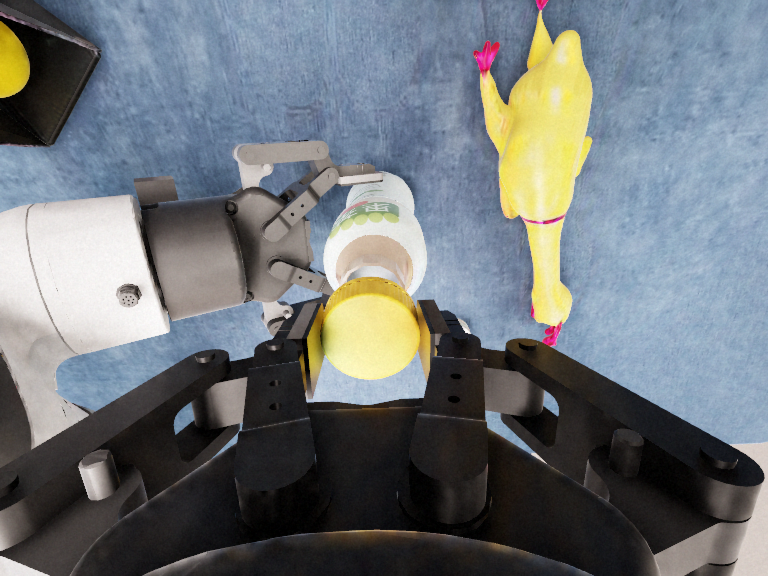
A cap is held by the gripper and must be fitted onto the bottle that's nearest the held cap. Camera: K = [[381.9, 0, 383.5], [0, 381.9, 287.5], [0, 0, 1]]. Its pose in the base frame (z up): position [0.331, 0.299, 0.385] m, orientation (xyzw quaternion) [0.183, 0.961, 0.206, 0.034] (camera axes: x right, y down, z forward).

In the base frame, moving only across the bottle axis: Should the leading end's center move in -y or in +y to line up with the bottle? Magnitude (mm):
+y, 2.9 mm
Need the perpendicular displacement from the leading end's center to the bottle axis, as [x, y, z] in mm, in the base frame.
[1.1, 2.9, 0.0]
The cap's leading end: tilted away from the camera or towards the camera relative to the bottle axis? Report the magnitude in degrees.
0°
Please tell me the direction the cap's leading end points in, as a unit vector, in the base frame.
[0.01, 0.00, -1.00]
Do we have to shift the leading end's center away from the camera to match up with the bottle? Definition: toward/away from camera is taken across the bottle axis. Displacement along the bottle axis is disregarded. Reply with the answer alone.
Yes
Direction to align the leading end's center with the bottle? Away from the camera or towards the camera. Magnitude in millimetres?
Away, 3.1 mm
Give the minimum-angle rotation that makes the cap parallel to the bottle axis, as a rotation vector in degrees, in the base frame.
[0, 1, 0]
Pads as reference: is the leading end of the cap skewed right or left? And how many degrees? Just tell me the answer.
0°
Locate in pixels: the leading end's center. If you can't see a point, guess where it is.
[370, 318]
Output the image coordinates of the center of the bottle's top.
[372, 293]
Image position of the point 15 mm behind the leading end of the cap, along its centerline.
[370, 337]
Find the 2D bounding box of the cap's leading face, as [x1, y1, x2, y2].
[324, 276, 416, 357]
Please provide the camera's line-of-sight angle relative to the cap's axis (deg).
28°
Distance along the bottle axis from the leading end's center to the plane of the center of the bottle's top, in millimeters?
31.7 mm
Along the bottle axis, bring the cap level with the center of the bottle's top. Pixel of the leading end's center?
[372, 288]
